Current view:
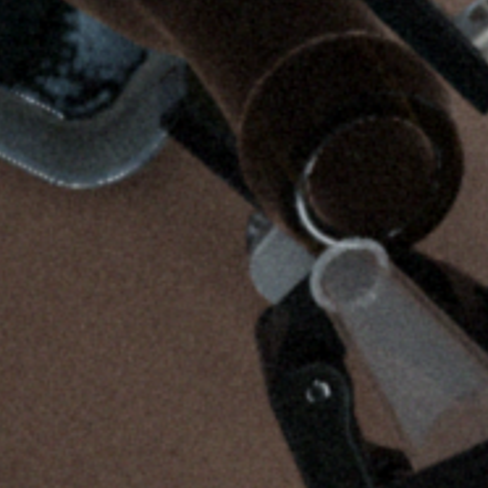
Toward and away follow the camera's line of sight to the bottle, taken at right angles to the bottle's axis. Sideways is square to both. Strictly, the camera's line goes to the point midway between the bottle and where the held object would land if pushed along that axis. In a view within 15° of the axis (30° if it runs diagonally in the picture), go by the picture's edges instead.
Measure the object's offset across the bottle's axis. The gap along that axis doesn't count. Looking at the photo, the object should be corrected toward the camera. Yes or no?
Yes

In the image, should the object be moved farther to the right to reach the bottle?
Yes

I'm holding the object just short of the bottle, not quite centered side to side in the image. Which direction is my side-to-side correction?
Rightward.

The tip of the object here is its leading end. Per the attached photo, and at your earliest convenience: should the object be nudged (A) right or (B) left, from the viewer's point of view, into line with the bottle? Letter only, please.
A

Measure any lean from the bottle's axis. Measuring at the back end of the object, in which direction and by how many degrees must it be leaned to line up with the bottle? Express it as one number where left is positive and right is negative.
+5°

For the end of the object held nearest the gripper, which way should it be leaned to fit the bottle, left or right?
left
